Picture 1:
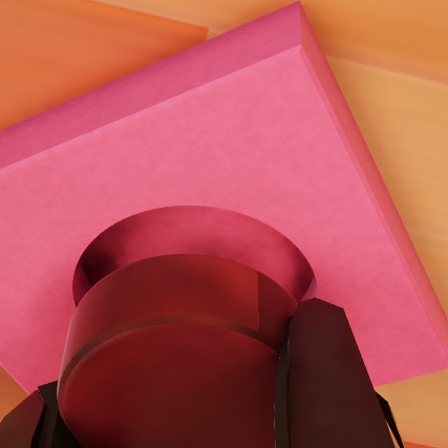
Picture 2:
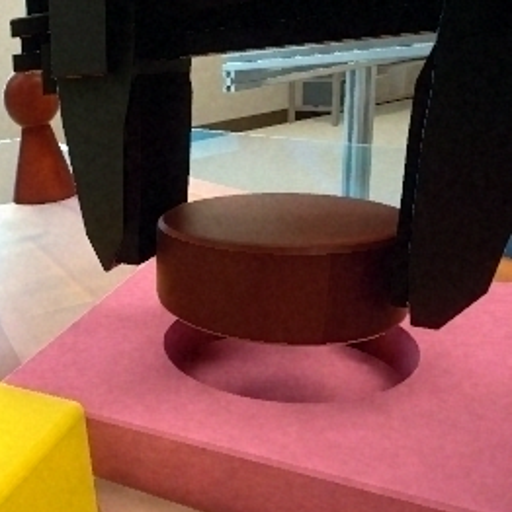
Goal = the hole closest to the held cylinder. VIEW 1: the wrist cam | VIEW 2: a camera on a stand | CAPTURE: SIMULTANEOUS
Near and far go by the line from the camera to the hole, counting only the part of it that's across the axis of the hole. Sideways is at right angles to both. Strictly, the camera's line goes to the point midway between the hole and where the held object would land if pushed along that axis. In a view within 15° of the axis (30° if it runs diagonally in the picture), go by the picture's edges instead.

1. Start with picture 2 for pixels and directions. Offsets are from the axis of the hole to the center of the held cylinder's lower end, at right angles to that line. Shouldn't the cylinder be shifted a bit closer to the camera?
No
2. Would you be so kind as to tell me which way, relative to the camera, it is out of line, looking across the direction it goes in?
Toward the camera
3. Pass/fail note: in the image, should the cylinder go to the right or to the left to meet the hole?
To the right
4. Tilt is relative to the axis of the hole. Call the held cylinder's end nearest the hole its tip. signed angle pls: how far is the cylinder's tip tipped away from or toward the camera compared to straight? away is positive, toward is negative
-2°
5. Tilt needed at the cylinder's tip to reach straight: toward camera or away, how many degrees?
Away, 2°
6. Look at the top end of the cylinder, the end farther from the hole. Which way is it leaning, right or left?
Right
